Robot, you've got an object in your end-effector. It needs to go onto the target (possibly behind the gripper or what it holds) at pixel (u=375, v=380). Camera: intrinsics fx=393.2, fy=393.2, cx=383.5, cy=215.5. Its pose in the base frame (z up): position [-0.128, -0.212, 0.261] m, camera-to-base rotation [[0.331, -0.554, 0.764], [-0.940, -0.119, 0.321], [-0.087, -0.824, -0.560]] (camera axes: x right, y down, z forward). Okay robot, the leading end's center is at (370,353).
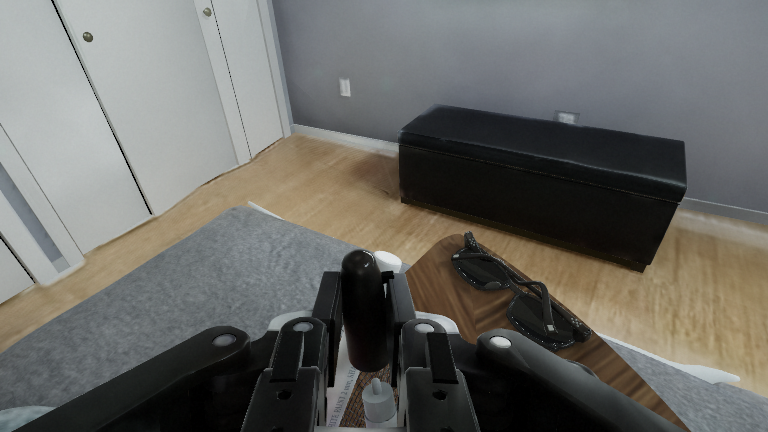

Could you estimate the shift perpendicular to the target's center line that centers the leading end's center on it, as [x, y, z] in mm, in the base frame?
[1.8, 1.0, 0.0]

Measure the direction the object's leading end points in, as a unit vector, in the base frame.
[-0.02, 0.02, -1.00]

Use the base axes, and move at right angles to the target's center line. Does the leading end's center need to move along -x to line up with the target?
no

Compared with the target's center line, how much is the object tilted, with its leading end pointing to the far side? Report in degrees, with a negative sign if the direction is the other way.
0

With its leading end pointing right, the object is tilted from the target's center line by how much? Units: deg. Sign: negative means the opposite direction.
-1

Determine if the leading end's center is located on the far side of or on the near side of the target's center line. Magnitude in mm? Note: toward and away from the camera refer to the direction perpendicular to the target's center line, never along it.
near side, 2.1 mm

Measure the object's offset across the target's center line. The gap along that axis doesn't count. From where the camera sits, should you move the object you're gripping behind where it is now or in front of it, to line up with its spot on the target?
Behind

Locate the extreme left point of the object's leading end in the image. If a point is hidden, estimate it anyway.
(348,357)

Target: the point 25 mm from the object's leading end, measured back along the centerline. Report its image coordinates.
(365,311)

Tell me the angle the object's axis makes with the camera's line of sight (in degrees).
37°

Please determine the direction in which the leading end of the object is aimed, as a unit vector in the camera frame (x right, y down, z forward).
[0.06, 0.83, 0.55]

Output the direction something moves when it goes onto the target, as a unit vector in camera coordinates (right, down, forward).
[0.09, 0.82, 0.56]

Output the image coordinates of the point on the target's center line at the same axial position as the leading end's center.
(370,349)

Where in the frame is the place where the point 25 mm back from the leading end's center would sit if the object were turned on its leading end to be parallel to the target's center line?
(363,312)

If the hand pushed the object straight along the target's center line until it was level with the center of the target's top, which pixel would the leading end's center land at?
(375,384)
